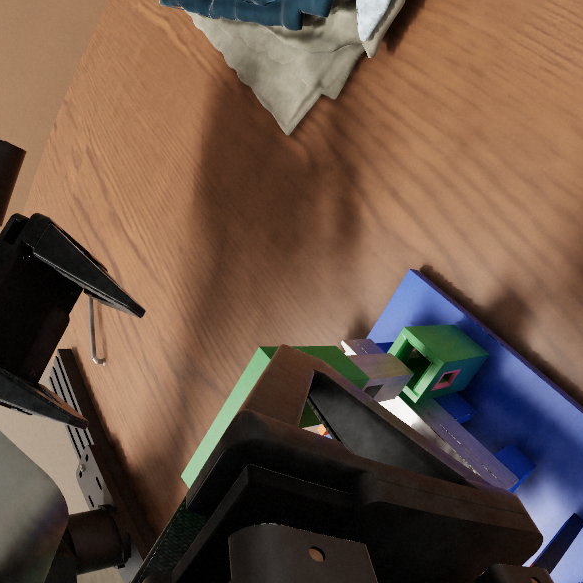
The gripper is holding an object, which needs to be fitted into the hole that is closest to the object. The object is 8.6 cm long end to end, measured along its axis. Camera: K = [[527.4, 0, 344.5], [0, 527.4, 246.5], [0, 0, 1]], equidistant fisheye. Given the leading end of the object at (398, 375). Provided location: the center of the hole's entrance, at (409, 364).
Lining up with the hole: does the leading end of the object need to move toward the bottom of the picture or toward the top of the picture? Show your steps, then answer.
Leading end at (398, 375), hole at (409, 364)
Gap along the axis ≈ 12.9 mm
Pushed straight in, it lands at (414, 372)
Its miss has a component of 8.0 px toward the bottom of the picture
Scale that way ≈ 2.22 px/mm
Offset = 8.0 / 2.22 = 3.6 mm
=> up
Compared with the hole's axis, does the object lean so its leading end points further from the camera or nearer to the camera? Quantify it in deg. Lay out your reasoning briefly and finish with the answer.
Leading end at (398, 375)
30 mm back along its center line: (361, 380)
If it were straight, that would be at (355, 382)
The difference has a component of 6.0 px nearer to the camera
At about 2.1 px/mm, that's 6.0 / 2.1 = 2.9 mm
Its tail end leans asin(2.9 / 30) = 6° that way, so its leading end points further from the camera
=> further, 6 deg
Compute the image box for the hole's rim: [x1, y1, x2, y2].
[388, 339, 432, 390]
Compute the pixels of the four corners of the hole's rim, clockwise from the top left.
(406, 339), (432, 362), (412, 390), (388, 367)
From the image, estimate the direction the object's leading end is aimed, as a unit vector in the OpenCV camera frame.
[0.55, 0.14, 0.82]
